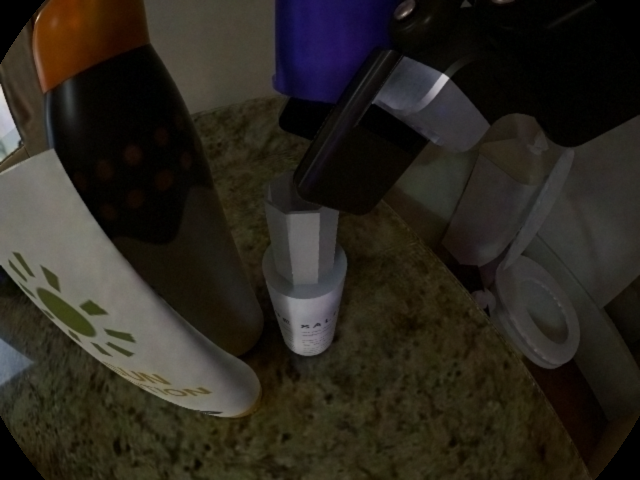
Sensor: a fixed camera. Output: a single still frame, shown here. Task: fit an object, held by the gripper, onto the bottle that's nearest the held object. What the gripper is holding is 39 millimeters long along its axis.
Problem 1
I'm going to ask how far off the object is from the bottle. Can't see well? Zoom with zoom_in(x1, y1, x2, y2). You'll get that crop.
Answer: zoom_in(190, 0, 510, 320)
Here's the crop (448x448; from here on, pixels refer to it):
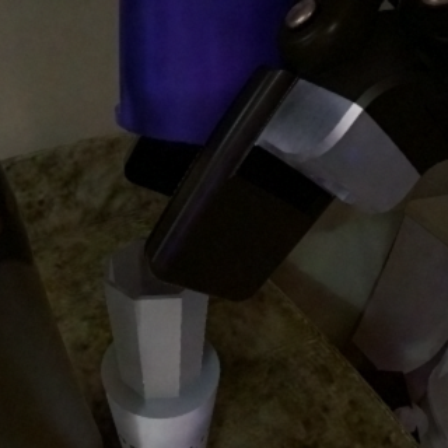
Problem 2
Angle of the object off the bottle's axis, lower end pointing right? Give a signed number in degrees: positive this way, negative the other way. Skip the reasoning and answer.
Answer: -1
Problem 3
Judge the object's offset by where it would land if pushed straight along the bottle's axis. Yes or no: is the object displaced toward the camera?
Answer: No
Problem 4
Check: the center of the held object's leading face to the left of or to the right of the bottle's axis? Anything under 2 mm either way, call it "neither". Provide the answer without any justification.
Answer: right
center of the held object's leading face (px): [209, 119]
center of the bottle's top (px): [155, 264]
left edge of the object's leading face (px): [115, 118]
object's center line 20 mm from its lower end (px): [215, 18]
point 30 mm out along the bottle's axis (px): [152, 126]
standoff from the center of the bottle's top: 30 mm
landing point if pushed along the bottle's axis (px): [201, 243]
